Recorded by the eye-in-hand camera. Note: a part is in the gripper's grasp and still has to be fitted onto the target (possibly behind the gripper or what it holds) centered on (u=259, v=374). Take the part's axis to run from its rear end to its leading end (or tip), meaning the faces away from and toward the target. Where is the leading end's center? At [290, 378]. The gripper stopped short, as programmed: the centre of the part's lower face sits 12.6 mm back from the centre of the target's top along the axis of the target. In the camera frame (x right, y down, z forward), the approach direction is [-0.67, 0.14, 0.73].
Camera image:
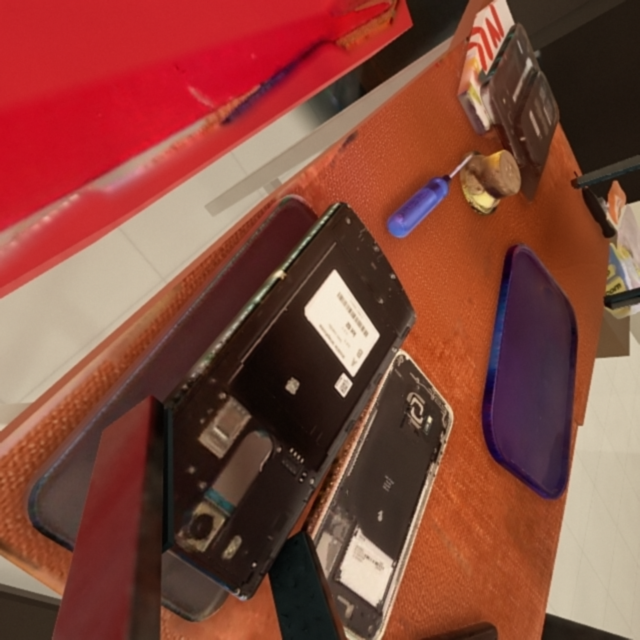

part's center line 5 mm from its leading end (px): [297, 379]
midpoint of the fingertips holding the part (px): [221, 492]
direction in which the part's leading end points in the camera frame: [-0.67, 0.00, 0.75]
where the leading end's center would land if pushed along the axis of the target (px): [272, 379]
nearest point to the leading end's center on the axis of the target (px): [276, 373]
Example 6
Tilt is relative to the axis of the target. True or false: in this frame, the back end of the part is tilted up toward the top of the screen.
False
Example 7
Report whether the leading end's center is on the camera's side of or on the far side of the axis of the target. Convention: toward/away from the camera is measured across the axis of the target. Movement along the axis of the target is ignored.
far side
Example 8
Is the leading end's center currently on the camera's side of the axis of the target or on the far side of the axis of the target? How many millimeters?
far side, 7 mm
